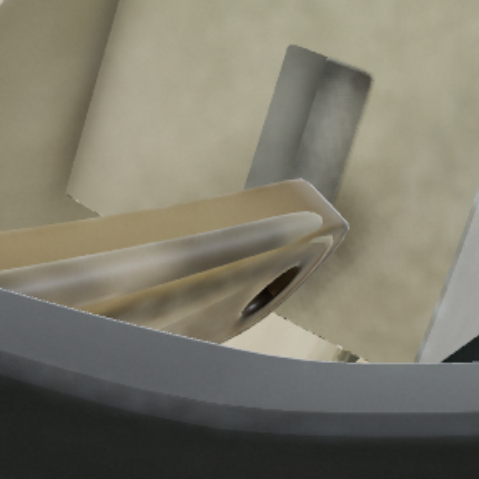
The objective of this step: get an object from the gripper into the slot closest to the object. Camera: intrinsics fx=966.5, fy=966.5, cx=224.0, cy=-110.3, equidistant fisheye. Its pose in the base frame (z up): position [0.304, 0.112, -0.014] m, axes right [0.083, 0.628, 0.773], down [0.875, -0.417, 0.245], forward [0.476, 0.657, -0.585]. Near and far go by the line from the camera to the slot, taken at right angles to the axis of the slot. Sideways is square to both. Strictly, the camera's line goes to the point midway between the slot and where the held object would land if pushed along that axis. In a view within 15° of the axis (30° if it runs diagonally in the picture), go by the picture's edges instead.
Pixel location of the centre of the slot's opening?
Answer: (300, 153)

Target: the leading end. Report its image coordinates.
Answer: (294, 252)

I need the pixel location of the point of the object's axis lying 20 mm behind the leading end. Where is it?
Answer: (219, 273)

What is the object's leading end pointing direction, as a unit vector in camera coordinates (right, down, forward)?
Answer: [0.47, 0.21, 0.86]

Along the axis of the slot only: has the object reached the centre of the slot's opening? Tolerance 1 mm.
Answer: No

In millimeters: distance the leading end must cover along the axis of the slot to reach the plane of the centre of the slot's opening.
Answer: 5.8 mm

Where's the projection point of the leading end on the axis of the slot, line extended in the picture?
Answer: (278, 156)

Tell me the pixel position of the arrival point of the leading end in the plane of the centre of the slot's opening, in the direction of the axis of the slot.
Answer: (316, 245)

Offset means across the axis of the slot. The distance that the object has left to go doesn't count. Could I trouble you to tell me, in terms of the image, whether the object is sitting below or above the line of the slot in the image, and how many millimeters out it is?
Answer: Below, 12.6 mm

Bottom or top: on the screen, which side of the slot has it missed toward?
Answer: bottom

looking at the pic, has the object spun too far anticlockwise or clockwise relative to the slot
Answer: clockwise

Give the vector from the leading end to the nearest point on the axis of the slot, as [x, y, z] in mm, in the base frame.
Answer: [-8.8, 6.2, -6.6]

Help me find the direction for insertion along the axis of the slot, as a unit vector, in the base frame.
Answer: [0.58, 0.82, 0.00]

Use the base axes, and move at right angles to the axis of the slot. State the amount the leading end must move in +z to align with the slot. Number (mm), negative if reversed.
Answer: -6.6

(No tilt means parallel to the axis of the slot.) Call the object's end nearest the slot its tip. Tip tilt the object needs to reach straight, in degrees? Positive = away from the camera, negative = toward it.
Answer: -6.2°

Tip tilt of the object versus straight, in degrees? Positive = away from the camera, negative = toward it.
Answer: +6.2°
